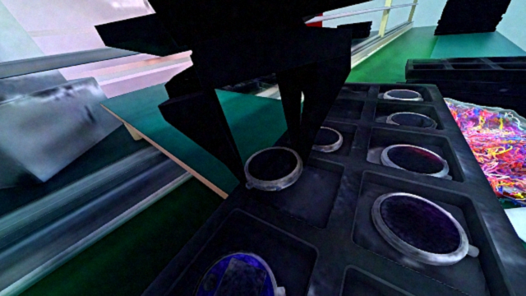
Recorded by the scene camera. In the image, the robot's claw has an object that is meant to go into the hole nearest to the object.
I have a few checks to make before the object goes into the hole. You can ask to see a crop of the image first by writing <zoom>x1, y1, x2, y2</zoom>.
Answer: <zoom>130, 16, 410, 296</zoom>
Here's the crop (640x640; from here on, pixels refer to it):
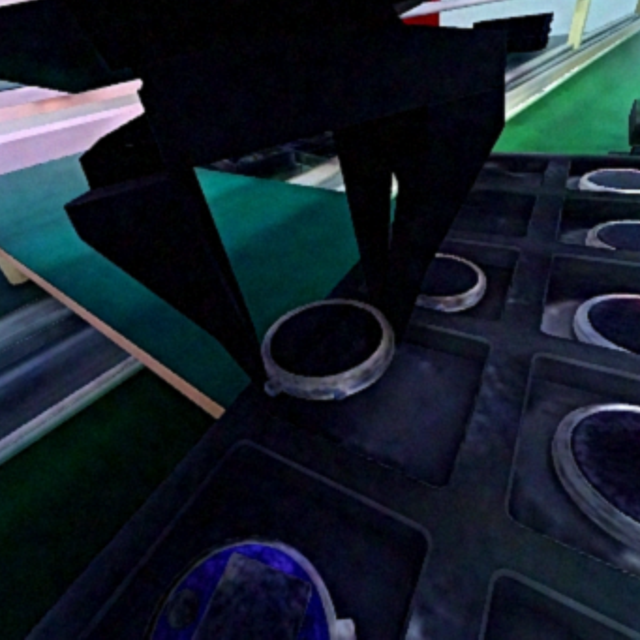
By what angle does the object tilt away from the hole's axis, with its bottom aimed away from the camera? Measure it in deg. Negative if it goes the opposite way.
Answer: -1
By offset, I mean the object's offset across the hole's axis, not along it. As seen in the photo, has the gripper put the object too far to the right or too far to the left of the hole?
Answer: It has put it too far to the left.
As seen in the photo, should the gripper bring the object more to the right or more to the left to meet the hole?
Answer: It should bring it more to the right.
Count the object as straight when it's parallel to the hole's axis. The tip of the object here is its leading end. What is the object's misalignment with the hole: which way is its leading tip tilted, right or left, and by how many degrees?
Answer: Right, 4 degrees
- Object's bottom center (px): [328, 352]
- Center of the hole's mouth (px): [383, 373]
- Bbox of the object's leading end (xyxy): [266, 314, 393, 402]
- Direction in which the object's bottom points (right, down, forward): [0.20, 0.81, 0.55]
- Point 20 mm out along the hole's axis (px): [383, 331]
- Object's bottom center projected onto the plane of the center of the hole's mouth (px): [330, 374]
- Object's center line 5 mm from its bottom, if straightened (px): [327, 342]
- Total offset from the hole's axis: 18.8 mm
